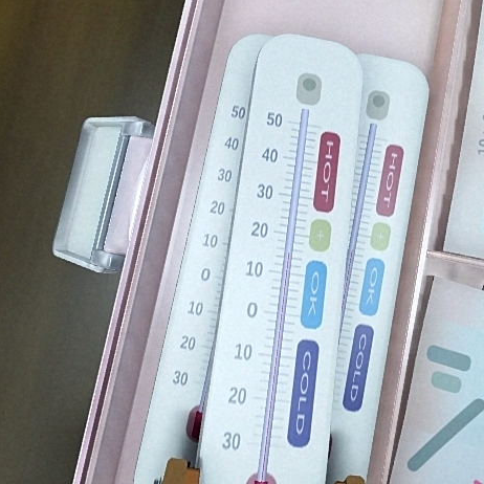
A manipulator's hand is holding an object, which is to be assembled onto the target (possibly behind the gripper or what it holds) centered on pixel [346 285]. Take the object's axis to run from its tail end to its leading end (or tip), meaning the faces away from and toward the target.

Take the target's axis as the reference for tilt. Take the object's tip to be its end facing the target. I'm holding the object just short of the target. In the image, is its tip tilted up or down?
Down

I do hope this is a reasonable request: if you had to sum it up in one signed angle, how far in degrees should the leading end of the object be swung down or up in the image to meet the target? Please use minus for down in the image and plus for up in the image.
+4.8°

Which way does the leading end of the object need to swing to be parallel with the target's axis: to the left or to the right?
Right

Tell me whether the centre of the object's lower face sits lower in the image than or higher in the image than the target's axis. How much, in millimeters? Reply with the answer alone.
Lower, 1.5 mm

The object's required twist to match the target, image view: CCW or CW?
CW

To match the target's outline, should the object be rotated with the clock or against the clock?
with
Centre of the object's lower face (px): [278, 295]
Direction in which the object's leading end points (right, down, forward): [-0.14, 0.20, 0.97]
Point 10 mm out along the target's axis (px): [352, 288]

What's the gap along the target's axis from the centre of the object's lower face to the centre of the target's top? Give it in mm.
Hard to tell from nearly end-on: probably 5 to 21 mm. A side view would help.
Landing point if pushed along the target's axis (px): [276, 290]
